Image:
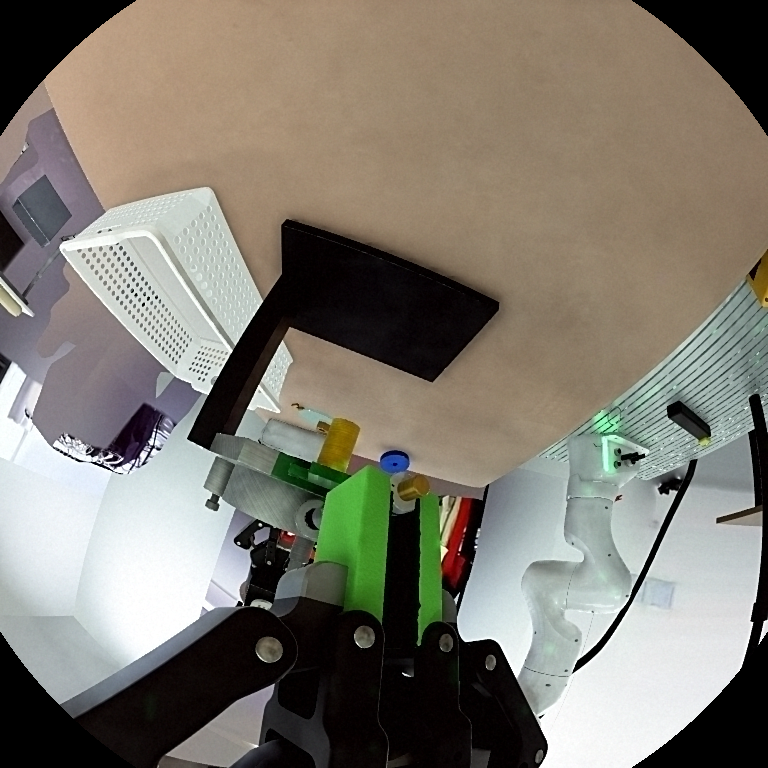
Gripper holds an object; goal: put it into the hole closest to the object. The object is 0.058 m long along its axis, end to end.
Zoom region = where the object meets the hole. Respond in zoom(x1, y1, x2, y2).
zoom(290, 480, 390, 580)
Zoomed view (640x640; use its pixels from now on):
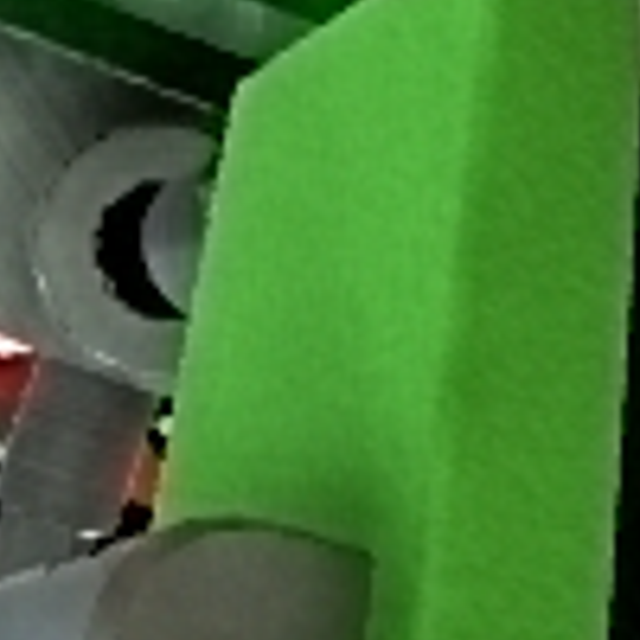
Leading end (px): (210, 247)
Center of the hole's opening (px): (164, 249)
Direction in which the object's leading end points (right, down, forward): [-0.60, 0.47, 0.64]
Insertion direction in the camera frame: [-0.24, 0.40, 0.88]
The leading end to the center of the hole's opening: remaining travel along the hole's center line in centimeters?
Unclear from nearly end-on: roughly 2.3 to 4 cm. A side view would settle it.
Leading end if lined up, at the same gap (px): (177, 253)
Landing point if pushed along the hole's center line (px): (191, 245)
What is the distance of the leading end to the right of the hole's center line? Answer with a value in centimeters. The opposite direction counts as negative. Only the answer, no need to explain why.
0.2
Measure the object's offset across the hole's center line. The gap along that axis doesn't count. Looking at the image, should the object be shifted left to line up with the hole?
Yes
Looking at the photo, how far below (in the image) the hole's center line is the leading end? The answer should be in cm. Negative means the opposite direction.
-0.1
